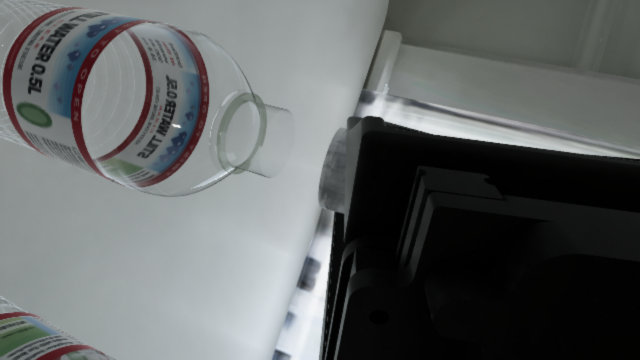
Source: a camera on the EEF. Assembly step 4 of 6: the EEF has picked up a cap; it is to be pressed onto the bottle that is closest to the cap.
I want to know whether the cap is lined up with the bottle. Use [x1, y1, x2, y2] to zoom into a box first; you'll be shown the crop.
[160, 30, 380, 250]
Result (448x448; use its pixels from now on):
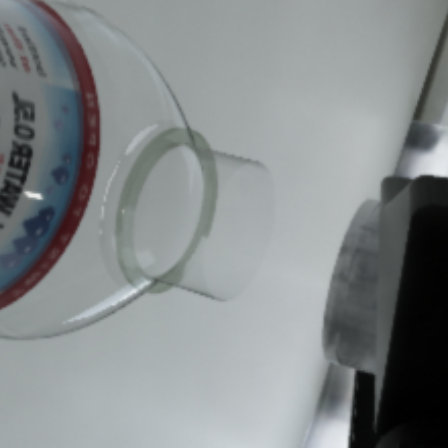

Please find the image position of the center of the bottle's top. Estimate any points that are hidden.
(175, 213)

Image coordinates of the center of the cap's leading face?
(351, 281)

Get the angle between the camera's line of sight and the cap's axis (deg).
77 degrees

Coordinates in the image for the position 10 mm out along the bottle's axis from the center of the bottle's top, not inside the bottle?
(224, 227)

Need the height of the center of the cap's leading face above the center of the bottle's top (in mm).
32.9 mm

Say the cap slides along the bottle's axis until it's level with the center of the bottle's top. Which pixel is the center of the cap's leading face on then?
(186, 232)

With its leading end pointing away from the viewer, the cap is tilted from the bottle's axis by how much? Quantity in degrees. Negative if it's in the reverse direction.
-5

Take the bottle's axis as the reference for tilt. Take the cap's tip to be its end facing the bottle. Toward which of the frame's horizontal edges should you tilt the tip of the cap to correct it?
Toward the top edge

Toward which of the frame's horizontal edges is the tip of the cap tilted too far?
Toward the bottom edge

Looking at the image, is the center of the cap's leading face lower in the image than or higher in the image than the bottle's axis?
lower

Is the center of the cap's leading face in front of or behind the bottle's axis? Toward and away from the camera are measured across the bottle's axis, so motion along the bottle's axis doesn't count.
behind

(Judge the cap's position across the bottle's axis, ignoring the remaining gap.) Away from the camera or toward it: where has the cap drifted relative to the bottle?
Away from it
